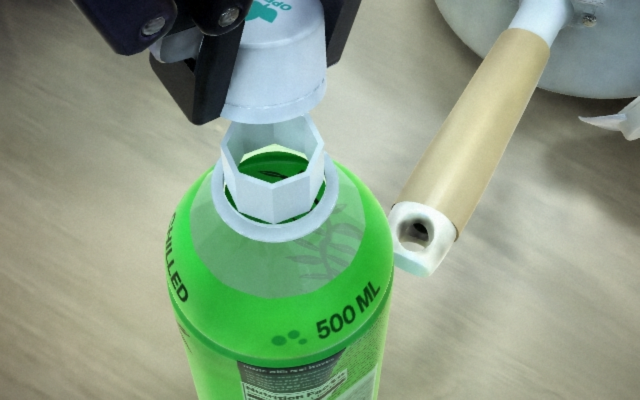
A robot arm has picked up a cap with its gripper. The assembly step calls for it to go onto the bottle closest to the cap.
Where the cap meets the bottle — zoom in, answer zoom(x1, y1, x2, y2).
zoom(120, 0, 440, 320)
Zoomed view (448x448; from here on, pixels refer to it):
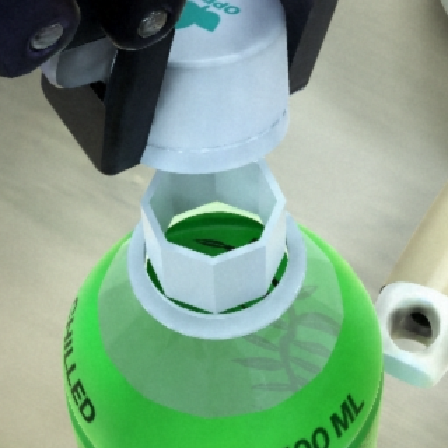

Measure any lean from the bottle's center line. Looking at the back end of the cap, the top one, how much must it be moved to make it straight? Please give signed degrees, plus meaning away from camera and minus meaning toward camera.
-21°

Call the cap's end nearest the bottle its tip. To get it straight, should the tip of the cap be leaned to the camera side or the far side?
Lean it 21° to the far side.

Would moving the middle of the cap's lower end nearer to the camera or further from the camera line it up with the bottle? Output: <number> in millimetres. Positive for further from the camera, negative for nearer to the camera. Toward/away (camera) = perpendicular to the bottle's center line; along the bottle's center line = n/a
-9.5

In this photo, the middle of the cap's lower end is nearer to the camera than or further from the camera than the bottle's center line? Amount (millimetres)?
further, 9.5 mm

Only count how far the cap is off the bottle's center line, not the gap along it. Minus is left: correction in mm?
1.5 mm
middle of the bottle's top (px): (213, 201)
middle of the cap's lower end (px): (200, 122)
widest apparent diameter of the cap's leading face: 178 px
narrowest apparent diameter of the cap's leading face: 99 px
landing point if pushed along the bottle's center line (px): (202, 155)
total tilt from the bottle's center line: 21°
